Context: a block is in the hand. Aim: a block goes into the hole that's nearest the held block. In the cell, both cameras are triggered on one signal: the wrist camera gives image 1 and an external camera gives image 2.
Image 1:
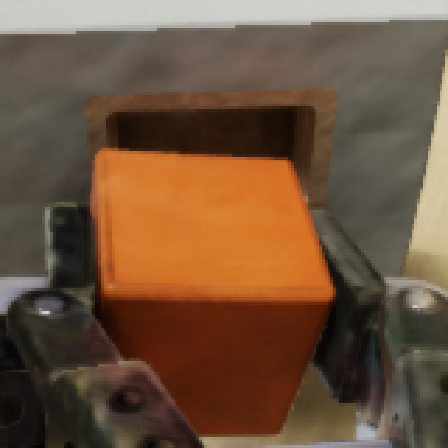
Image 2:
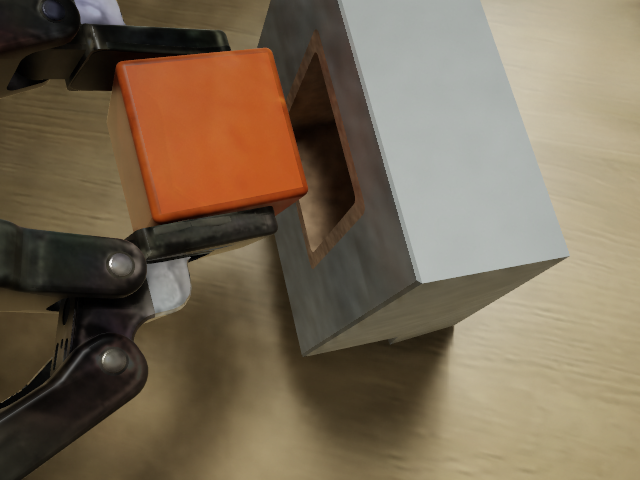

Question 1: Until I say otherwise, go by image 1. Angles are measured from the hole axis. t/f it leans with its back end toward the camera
true
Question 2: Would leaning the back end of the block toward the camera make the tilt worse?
Yes
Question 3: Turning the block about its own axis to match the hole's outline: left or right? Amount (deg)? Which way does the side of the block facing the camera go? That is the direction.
Left, 10°
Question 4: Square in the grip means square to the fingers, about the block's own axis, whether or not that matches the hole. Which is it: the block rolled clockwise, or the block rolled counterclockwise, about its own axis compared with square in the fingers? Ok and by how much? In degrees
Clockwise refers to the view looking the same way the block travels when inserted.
Clockwise, 1°
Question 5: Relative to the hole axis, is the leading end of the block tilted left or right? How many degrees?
Left, 5°
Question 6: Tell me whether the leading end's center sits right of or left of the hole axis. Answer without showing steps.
Left
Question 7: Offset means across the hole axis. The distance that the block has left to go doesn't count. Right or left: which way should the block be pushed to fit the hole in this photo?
It should be pushed to the right.
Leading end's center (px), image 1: [181, 227]
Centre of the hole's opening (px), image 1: [210, 189]
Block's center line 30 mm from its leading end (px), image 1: [196, 335]
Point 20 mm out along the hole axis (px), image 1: [214, 256]
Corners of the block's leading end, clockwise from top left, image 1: [96, 144], [293, 154], [253, 296], [78, 290]
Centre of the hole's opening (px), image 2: [313, 159]
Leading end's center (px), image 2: [270, 142]
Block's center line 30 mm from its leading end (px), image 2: [163, 159]
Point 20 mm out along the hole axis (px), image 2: [244, 167]
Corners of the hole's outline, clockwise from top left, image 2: [316, 48], [356, 200], [311, 253], [281, 128]
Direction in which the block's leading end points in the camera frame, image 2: [0.90, -0.20, 0.39]
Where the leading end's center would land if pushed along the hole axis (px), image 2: [308, 139]
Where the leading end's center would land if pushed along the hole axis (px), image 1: [180, 190]
